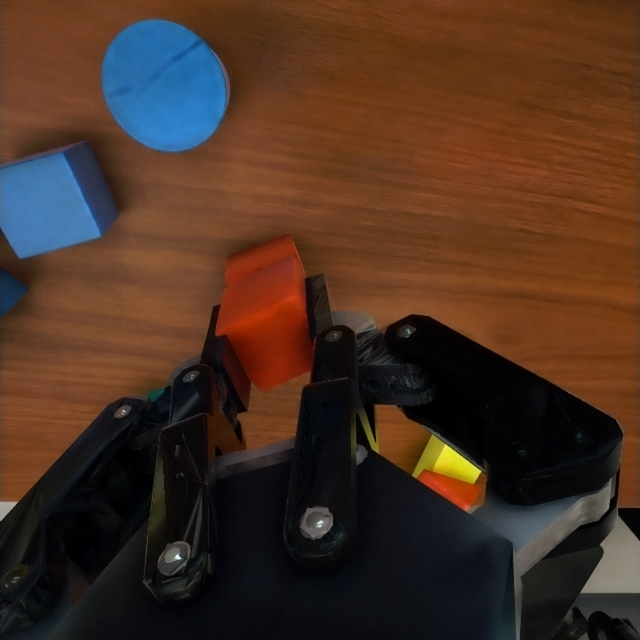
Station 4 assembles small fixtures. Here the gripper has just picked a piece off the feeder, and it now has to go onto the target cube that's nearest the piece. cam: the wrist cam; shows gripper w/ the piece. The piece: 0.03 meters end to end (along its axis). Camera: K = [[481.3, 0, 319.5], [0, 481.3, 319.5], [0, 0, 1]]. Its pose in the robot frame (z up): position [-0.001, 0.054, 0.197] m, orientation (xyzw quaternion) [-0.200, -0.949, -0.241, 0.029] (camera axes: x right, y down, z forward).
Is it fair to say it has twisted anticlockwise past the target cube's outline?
Yes

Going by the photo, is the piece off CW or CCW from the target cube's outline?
It's off 10° CCW.

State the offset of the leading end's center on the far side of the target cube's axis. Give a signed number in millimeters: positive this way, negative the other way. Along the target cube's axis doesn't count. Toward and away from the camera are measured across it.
-1.3

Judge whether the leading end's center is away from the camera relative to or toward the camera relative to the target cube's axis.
toward

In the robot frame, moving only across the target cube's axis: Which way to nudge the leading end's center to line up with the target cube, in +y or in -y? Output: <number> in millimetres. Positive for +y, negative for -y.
+0.9

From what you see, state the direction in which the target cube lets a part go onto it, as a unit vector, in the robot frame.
[0.00, 0.00, -1.00]

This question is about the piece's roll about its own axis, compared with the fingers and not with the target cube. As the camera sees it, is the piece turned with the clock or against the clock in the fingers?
against

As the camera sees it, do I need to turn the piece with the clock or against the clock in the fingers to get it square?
with

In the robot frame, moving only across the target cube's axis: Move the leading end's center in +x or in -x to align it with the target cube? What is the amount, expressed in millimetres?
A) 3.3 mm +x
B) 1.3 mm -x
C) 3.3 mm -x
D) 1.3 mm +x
D

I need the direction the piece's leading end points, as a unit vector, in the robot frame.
[-0.11, -0.07, -0.99]
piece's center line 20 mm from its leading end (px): (277, 330)

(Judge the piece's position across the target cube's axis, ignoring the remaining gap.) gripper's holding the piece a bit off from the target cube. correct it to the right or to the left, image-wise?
to the left

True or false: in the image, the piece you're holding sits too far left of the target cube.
False

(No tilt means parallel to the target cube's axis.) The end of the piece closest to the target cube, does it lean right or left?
It leans right.

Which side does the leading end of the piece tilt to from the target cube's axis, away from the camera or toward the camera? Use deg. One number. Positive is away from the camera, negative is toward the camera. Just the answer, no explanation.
-5
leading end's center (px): (277, 301)
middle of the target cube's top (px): (274, 301)
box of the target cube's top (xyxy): [223, 253, 322, 345]

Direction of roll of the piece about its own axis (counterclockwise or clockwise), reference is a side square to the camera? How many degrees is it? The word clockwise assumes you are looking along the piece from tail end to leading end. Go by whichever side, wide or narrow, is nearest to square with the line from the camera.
30 degrees counterclockwise
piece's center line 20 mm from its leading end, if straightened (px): (281, 325)

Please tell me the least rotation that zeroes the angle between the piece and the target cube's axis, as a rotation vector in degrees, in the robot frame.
[4, -6, 0]
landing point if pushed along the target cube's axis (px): (277, 298)
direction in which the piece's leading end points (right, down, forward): [-0.08, -0.54, 0.84]
